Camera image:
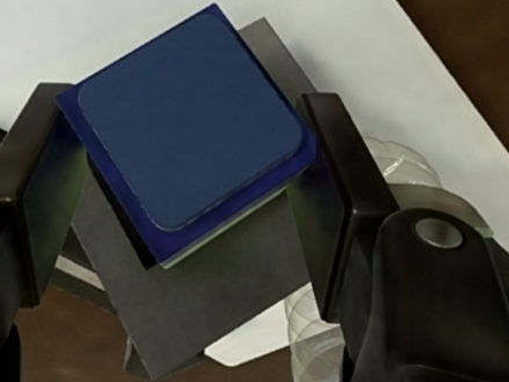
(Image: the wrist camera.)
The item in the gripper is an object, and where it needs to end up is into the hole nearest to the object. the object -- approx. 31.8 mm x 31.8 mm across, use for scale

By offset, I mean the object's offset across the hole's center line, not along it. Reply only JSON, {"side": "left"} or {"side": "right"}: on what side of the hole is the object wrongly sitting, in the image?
{"side": "right"}
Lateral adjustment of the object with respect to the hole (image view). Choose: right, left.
Left
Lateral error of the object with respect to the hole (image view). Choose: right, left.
Right
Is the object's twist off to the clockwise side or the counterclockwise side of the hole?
counterclockwise
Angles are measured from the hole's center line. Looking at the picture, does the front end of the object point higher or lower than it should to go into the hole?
higher
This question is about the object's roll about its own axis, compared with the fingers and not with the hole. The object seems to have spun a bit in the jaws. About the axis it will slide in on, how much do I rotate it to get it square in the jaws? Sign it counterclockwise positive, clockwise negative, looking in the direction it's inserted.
-35°
